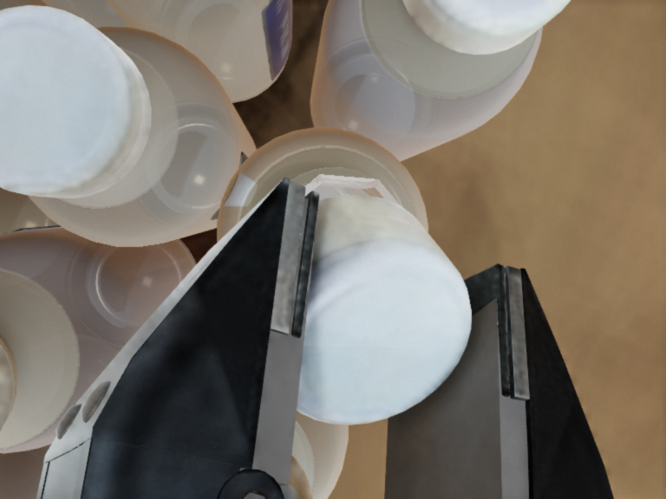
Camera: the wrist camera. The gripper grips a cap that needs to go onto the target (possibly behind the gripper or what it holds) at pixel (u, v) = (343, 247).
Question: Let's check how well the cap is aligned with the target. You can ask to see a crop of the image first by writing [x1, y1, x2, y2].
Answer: [200, 120, 520, 440]
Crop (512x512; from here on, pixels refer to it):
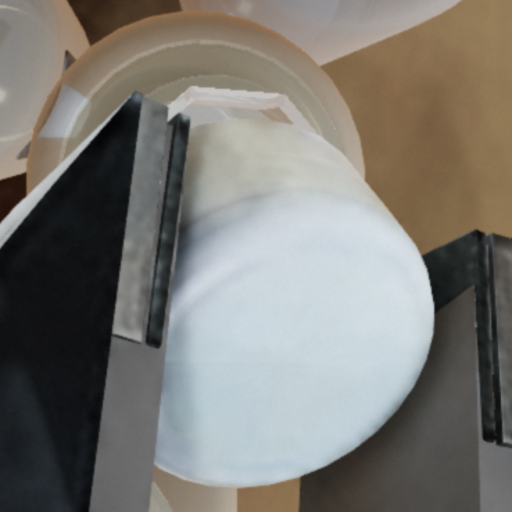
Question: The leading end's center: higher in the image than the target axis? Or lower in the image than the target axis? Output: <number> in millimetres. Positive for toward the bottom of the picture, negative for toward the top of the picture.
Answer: 5
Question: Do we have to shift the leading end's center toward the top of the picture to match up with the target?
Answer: yes
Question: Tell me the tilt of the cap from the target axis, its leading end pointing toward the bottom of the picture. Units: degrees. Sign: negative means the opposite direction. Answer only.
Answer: -25
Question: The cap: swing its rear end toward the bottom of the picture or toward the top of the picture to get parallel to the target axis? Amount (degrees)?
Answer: up, 25°
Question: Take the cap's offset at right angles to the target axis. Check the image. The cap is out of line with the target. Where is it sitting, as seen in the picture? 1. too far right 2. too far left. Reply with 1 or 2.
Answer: 2
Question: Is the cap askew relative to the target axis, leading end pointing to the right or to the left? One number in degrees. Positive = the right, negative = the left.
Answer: -13
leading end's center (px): (224, 259)
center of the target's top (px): (228, 203)
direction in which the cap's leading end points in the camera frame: [-0.27, -0.47, 0.84]
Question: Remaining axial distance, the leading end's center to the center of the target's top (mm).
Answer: Can't tell exactly when looking along the axis: probably 0 to 14 mm. A side view would settle it.
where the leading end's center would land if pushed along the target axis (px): (219, 250)
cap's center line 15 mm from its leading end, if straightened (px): (236, 277)
